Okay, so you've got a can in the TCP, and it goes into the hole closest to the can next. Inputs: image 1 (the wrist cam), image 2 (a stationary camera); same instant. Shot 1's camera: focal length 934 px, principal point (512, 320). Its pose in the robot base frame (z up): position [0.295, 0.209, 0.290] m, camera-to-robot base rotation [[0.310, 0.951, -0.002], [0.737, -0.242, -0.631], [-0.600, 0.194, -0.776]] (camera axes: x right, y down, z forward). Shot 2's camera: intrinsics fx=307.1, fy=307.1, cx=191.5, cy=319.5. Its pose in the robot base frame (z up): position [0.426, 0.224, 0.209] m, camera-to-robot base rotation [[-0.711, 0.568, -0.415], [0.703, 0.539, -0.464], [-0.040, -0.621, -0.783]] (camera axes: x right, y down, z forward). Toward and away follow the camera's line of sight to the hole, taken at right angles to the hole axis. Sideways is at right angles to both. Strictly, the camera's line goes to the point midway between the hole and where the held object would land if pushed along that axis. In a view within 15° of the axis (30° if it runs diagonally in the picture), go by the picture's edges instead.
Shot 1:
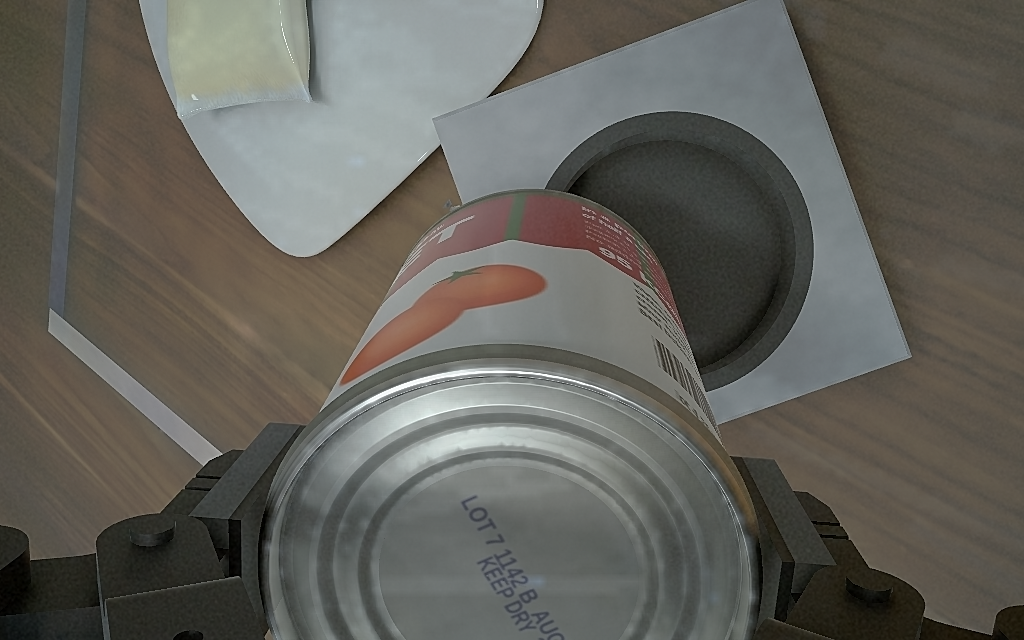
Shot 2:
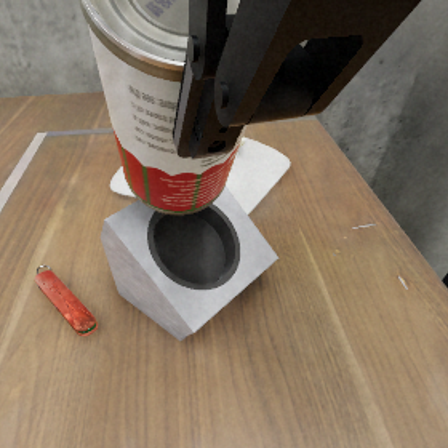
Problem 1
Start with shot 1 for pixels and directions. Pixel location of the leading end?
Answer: (531, 329)
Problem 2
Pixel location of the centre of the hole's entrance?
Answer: (670, 254)
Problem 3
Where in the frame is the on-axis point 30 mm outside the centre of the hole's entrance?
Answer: (684, 247)
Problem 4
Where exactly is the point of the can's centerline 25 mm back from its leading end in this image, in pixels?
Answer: (527, 371)
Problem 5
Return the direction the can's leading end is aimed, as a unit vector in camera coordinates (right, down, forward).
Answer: [0.05, -0.34, 0.94]
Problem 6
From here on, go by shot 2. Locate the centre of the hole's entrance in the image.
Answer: (196, 242)
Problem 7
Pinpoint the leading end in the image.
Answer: (176, 164)
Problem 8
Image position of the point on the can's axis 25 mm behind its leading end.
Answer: (177, 138)
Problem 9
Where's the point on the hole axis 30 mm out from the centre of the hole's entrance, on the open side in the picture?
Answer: (213, 223)
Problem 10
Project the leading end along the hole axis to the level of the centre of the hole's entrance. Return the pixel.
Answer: (157, 201)
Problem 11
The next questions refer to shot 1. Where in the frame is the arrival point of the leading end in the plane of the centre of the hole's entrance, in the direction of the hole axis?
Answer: (536, 325)
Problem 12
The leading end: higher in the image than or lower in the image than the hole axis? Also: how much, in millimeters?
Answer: 20 mm lower
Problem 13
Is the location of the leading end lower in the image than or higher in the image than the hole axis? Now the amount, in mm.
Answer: 20 mm lower
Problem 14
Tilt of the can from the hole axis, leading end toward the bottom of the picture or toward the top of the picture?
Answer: Up
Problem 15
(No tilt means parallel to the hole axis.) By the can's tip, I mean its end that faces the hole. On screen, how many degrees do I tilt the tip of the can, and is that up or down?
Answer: 19°, down
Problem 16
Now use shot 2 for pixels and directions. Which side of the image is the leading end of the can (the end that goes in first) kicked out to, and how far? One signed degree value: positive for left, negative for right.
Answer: -11°
